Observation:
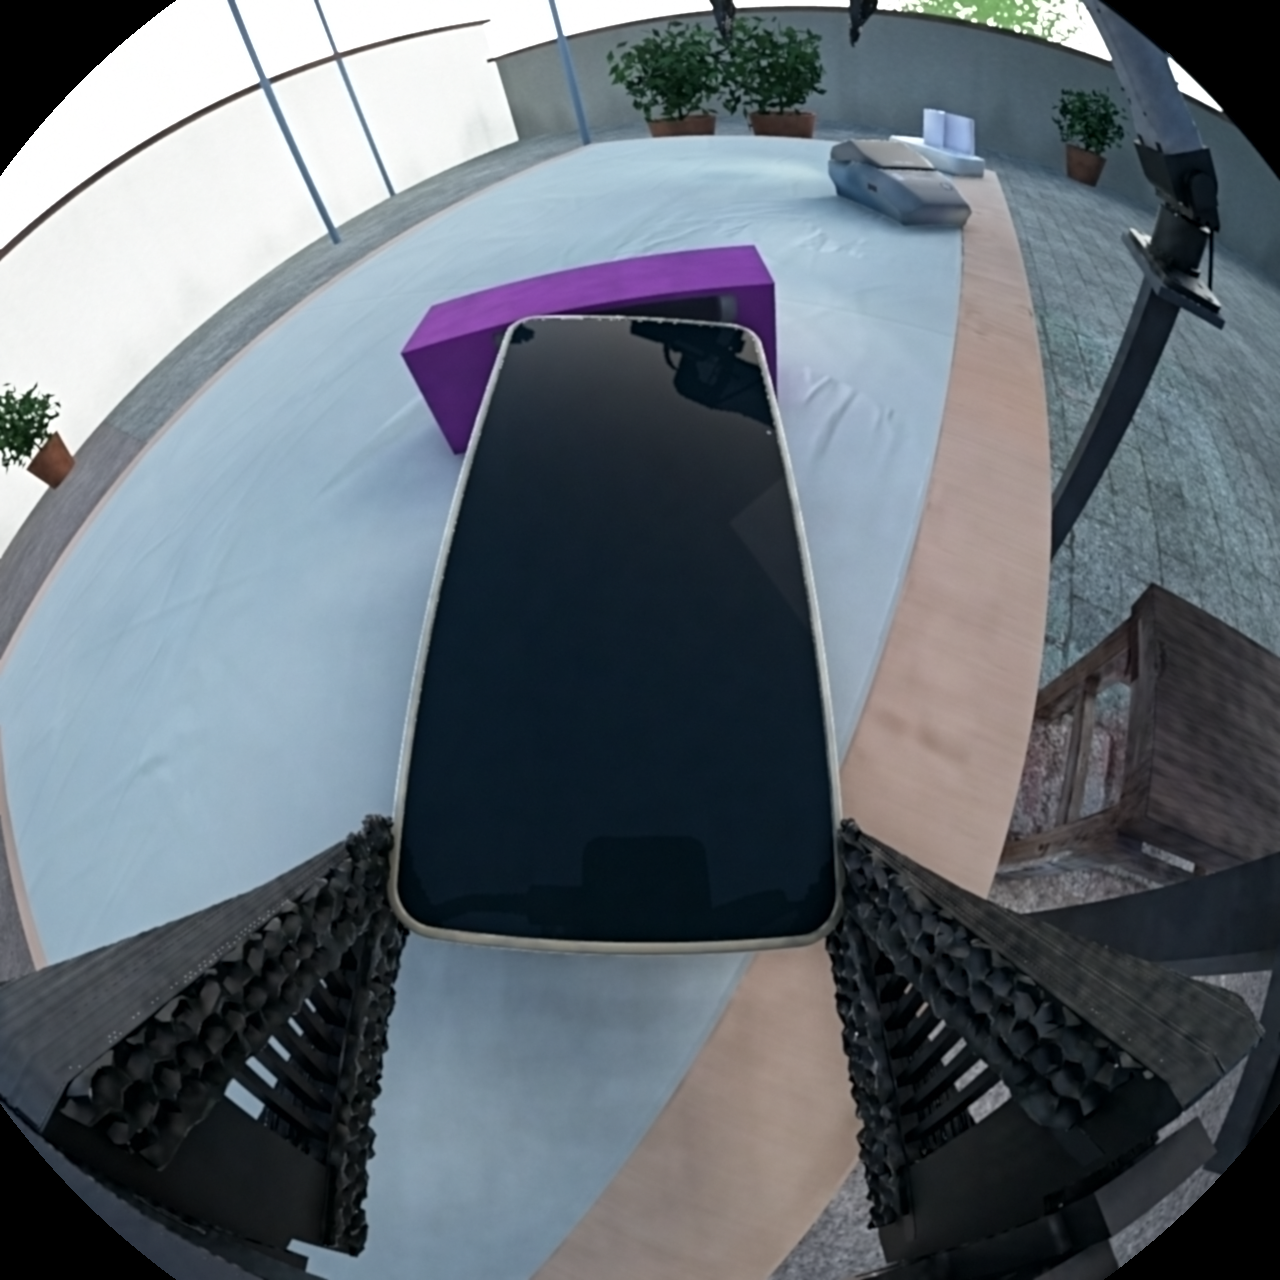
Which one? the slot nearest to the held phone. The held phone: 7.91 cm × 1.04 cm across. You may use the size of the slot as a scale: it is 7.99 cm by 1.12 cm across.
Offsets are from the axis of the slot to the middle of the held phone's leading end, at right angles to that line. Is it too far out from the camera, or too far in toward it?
Too far in toward the camera, 9.8 mm.
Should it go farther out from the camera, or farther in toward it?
Farther out from the camera, 9.8 mm.
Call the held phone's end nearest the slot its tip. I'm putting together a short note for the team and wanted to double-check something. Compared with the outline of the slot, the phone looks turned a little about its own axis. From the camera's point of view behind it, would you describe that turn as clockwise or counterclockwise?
Clockwise
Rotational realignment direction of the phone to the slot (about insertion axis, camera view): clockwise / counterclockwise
counterclockwise
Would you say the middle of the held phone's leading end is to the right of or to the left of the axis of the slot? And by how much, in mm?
Right, 7.4 mm
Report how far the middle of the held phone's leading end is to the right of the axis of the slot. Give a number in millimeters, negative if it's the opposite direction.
7.4
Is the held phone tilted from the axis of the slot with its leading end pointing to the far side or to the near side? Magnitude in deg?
Near side, 4°
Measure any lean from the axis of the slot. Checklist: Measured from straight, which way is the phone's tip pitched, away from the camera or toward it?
The tip is pitched 4° toward the camera.
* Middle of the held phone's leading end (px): [634, 328]
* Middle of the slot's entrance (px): [612, 323]
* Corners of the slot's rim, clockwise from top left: [504, 332], [720, 296], [723, 322], [513, 356]
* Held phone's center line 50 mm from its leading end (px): [630, 426]
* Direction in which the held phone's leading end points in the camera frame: [0.01, -0.90, 0.44]
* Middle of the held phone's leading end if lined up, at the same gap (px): [609, 352]
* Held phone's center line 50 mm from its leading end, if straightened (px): [632, 415]
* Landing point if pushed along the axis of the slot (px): [634, 301]
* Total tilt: 4°
